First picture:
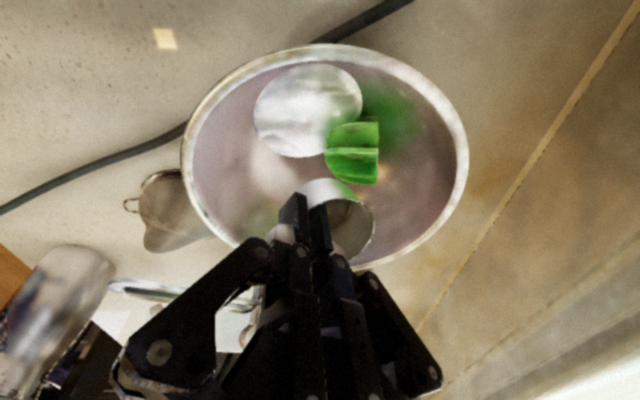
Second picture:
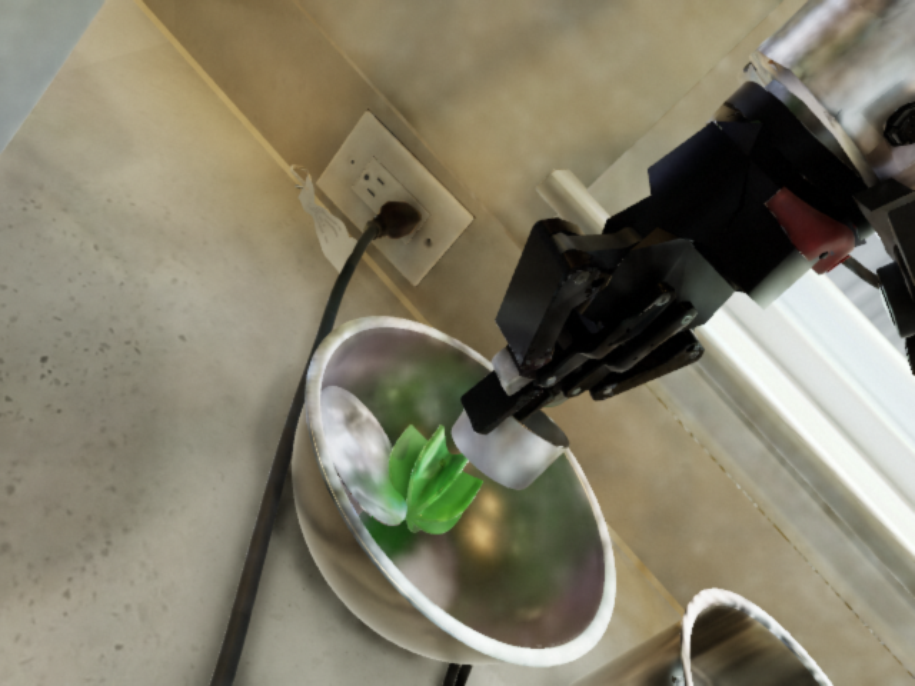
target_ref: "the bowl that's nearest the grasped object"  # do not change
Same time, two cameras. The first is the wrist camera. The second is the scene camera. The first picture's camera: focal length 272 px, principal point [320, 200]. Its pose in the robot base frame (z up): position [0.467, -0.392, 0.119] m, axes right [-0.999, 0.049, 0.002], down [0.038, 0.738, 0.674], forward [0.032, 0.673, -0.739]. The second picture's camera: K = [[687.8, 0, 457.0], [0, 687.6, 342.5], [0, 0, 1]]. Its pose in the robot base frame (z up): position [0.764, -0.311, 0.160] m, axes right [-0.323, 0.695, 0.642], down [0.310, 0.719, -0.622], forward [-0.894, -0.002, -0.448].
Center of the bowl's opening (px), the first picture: [324, 198]
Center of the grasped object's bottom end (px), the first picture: [321, 206]
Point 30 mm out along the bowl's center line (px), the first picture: [324, 229]
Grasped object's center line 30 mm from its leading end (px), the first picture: [333, 233]
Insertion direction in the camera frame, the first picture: [0.00, -0.67, 0.74]
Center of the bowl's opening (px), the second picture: [477, 465]
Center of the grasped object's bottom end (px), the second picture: [487, 458]
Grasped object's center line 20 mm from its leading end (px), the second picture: [512, 428]
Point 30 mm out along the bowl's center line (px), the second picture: [518, 431]
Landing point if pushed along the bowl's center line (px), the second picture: [476, 467]
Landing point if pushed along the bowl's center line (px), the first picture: [321, 198]
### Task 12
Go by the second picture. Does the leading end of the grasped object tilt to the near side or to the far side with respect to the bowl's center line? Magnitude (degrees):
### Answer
Near side, 13°
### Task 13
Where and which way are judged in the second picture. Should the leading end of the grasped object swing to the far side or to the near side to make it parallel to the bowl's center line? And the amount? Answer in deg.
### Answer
Far side, 13°
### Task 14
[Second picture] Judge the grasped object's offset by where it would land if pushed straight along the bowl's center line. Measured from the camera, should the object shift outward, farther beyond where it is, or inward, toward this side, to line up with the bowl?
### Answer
Outward
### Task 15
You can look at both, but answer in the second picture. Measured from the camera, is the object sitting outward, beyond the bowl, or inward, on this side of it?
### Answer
Inward
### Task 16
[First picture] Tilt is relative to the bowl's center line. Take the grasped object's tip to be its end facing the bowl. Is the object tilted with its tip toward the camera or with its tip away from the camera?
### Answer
It's tilted 10° with its tip away from the camera.
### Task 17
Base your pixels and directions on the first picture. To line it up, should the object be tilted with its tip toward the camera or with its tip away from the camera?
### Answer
Tilt it 10° with its tip toward the camera.
